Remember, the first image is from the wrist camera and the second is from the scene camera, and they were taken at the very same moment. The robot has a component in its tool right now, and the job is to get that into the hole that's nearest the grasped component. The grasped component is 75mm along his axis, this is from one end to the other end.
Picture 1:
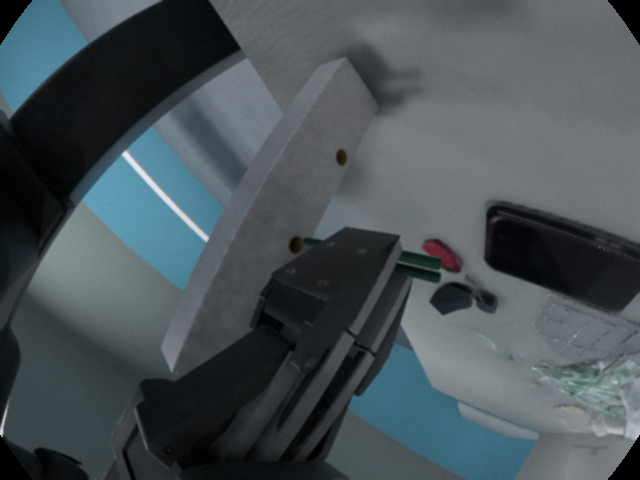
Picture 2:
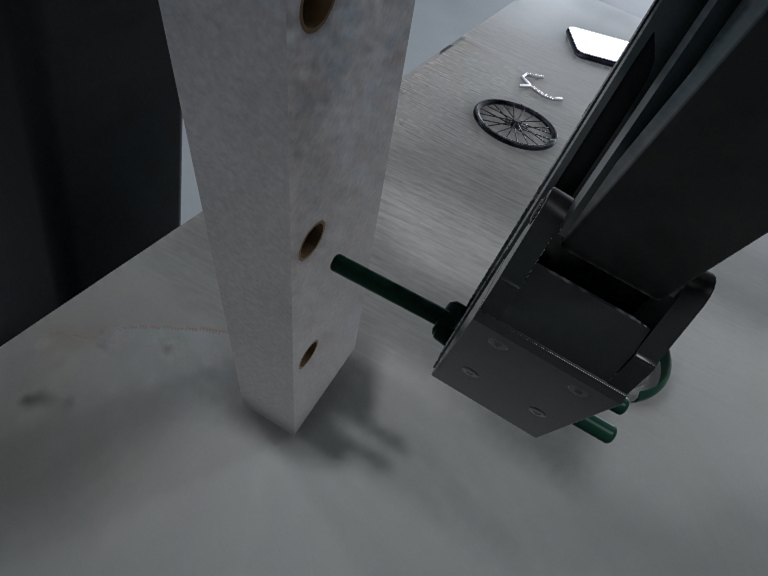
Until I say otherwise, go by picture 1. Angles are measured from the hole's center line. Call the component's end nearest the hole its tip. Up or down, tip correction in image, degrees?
Up 4°
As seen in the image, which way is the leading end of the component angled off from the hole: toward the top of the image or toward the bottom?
bottom
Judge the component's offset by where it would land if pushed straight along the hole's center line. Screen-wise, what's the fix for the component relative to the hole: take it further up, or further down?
Take it further down on the screen.
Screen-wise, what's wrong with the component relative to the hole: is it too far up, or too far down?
It's too far up on the screen.
